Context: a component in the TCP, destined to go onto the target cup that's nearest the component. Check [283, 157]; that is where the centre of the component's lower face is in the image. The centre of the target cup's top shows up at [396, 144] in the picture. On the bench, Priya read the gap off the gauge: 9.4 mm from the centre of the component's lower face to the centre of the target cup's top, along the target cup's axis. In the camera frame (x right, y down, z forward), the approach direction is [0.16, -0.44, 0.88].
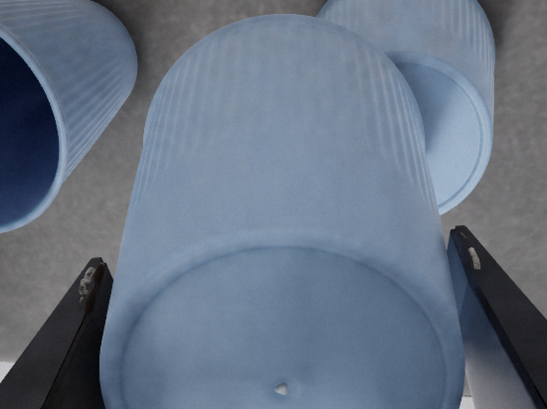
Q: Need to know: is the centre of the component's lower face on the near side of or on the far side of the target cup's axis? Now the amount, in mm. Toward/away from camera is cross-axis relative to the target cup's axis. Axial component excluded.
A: 8.2 mm to the far side
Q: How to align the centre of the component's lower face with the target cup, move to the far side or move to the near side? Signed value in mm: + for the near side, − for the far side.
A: 8.2
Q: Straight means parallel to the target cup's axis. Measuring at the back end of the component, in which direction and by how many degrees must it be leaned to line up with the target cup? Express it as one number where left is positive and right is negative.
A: +8°
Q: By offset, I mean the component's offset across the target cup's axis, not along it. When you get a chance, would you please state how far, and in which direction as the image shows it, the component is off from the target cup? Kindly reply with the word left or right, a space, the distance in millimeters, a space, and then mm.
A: left 32.7 mm
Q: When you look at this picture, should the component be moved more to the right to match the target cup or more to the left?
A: right
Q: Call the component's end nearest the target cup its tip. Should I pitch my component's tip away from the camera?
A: No.
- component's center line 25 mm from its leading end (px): [283, 189]
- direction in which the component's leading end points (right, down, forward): [0.01, -0.43, 0.90]
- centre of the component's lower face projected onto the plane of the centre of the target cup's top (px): [288, 147]
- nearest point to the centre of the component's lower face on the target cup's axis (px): [396, 155]
